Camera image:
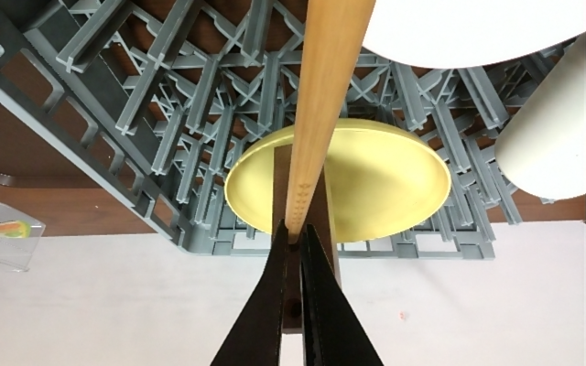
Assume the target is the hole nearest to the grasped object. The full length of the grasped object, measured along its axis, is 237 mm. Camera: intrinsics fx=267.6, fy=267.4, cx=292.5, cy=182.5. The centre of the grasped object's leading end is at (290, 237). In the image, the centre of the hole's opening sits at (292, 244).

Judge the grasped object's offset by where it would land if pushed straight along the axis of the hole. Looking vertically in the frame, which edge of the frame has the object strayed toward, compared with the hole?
The bottom edge

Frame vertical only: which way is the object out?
Toward the bottom

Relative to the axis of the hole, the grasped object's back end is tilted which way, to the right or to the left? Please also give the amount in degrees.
right, 18°

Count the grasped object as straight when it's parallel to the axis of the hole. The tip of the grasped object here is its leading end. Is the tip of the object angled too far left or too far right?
Too far left

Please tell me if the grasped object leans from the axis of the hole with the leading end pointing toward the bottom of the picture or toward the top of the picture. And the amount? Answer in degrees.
up, 9°

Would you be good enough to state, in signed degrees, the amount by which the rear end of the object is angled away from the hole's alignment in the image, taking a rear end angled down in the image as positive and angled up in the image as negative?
+9°

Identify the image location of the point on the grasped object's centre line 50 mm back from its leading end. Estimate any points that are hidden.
(297, 204)

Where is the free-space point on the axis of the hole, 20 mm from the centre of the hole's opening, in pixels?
(282, 230)

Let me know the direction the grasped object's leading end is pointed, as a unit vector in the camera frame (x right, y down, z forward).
[-0.06, 0.42, 0.91]

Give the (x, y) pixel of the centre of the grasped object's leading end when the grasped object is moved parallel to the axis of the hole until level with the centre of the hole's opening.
(298, 249)

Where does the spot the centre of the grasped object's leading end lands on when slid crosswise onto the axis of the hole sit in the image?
(283, 232)
